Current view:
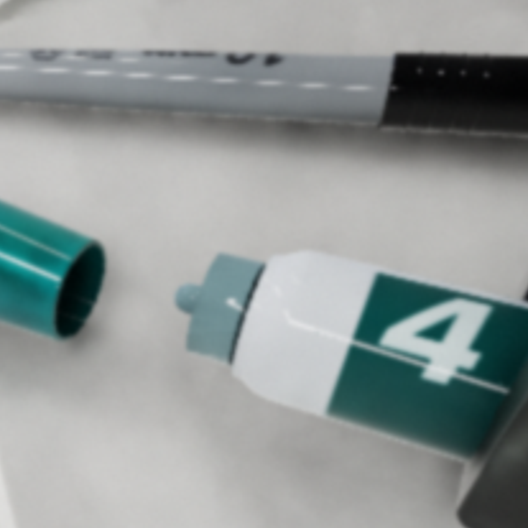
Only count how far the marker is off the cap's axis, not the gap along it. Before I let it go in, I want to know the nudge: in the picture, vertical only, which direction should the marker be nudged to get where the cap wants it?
Down
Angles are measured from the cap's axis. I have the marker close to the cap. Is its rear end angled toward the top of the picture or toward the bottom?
Top
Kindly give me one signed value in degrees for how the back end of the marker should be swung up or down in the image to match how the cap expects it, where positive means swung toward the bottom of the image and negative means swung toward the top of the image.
+3.6°
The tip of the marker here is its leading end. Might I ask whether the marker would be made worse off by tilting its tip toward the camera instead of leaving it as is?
Yes
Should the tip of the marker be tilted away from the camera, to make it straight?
Yes
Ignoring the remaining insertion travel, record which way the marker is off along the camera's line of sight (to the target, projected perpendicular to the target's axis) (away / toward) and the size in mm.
Toward, 6 mm
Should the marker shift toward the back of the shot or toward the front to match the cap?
Toward the back
